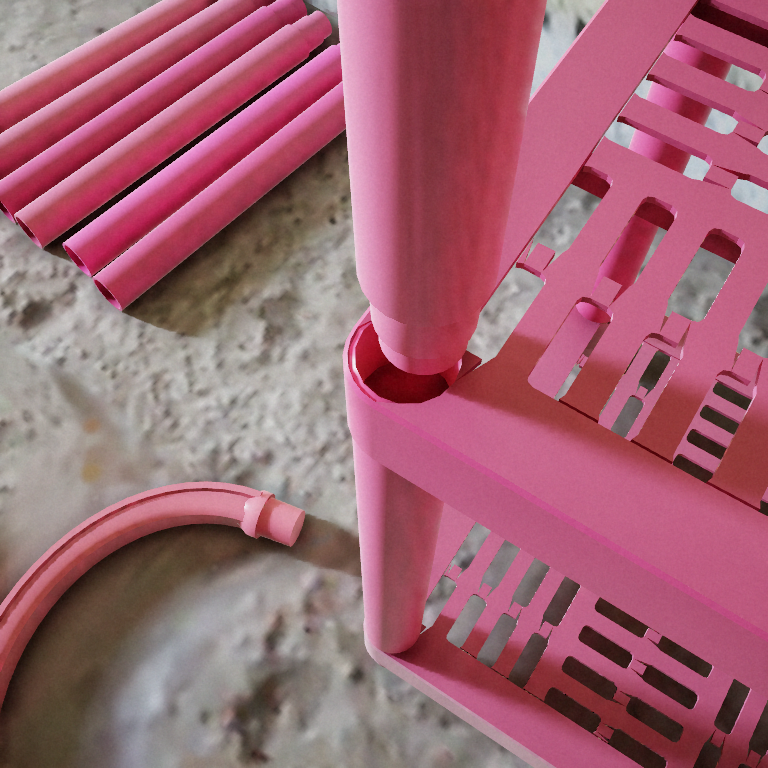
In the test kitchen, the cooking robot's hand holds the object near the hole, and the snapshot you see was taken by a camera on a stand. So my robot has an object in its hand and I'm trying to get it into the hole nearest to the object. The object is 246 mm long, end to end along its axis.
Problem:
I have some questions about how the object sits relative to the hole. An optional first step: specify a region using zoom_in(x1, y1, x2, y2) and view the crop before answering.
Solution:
zoom_in(160, 50, 590, 480)
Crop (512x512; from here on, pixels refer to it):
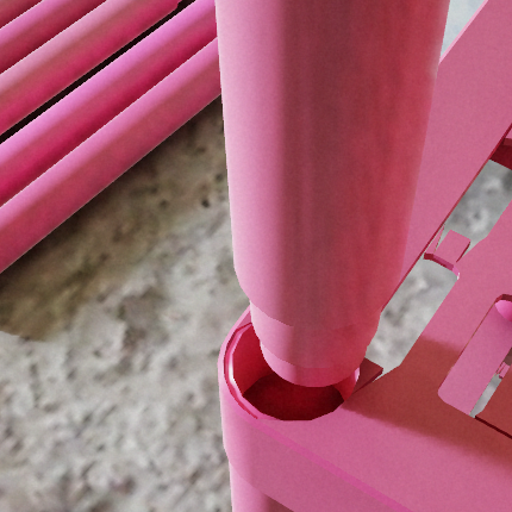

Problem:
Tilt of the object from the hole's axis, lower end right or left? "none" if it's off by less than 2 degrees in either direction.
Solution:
none

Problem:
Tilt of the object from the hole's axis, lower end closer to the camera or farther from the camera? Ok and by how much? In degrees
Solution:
farther, 1 degree

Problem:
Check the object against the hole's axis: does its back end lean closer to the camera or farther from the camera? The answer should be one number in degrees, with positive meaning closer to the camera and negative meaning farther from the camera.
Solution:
1

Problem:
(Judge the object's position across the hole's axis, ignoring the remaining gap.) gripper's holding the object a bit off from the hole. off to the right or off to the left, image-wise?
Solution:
to the right

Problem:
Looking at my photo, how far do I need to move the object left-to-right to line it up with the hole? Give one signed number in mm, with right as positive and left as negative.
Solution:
-2.8 mm

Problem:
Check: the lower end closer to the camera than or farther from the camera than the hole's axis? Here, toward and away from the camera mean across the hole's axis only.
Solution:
farther

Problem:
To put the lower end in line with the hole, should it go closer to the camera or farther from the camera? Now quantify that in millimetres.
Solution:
closer, 3.4 mm
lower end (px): (313, 339)
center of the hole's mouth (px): (295, 364)
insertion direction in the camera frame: [0.00, 0.45, 0.89]
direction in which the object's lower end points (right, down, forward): [0.01, 0.44, 0.90]

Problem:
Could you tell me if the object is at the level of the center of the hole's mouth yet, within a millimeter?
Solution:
no
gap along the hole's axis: 3.0 mm
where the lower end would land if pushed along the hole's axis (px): (313, 348)
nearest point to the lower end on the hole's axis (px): (296, 355)
